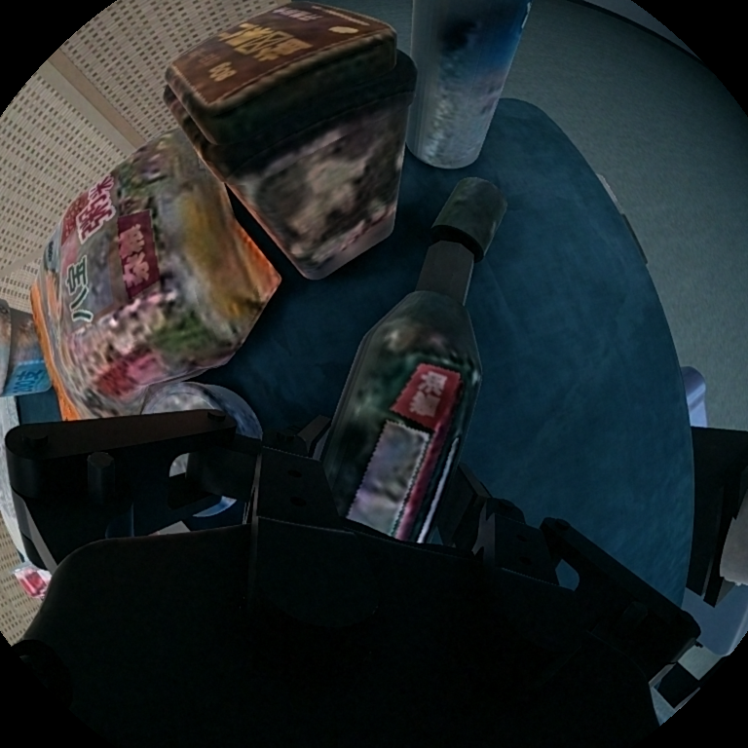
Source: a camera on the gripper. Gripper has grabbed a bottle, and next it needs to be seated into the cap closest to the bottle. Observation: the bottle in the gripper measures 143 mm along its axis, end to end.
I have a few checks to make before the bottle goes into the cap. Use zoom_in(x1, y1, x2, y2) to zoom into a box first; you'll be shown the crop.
zoom_in(310, 180, 520, 390)
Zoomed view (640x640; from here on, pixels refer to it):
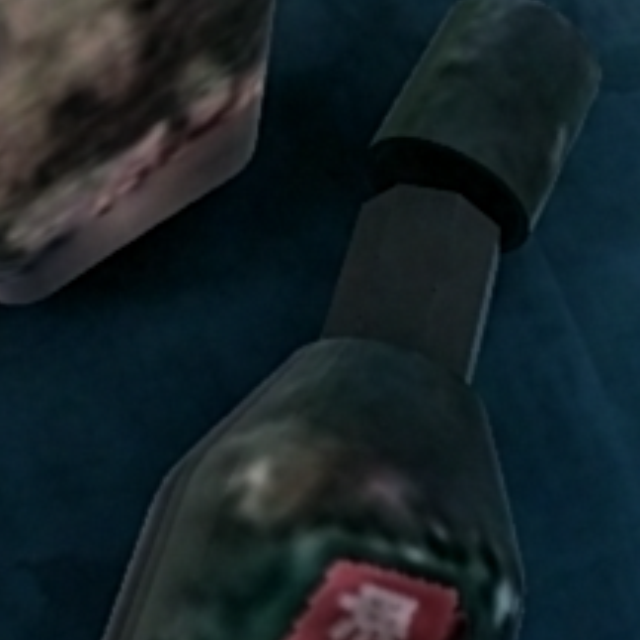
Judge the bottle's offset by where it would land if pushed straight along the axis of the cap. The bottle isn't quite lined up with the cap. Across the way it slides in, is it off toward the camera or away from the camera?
away
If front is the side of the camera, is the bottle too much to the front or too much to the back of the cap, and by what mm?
Too much to the back, 3 mm.
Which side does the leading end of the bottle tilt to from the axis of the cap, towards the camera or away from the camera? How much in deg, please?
away, 10 degrees
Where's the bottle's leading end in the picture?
(431, 231)
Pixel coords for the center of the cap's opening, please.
(445, 197)
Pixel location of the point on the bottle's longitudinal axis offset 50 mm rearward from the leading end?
(344, 533)
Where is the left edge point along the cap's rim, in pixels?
(374, 159)
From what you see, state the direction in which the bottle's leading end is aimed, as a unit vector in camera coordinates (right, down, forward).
[0.32, -0.92, 0.21]
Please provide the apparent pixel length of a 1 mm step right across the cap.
6.7
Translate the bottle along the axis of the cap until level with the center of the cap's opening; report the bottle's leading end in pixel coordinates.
(445, 206)
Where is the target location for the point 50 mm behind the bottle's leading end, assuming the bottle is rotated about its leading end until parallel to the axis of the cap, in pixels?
(276, 519)
